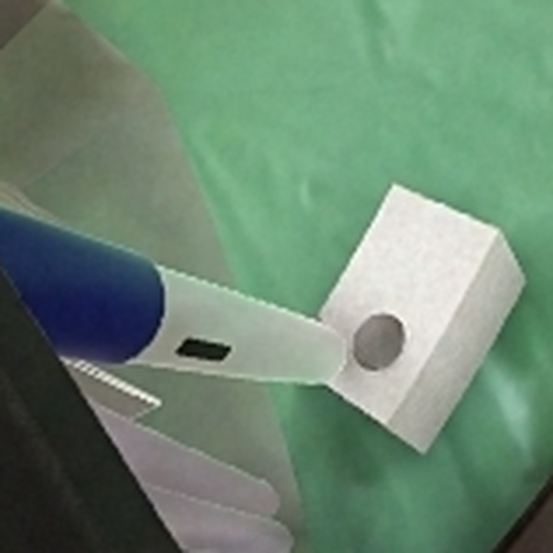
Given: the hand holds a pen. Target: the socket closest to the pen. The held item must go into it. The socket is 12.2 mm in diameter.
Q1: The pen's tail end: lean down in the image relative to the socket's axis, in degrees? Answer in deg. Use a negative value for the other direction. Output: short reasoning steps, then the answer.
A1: Lower end at (326, 356)
50 mm back along its center line: (222, 332)
If it were straight, that would be at (199, 260)
The difference has a component of 68.1 px down in the image
At about 5.69 px/mm, that's 68.1 / 5.69 = 12.0 mm
Its tail end leans asin(12.0 / 50) = 14° that way, so its lower end points up in the image
Answer: 14

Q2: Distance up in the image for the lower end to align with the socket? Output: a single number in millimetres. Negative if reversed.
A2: 4.9
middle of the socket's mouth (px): (378, 341)
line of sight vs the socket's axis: 27 deg
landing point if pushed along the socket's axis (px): (359, 381)
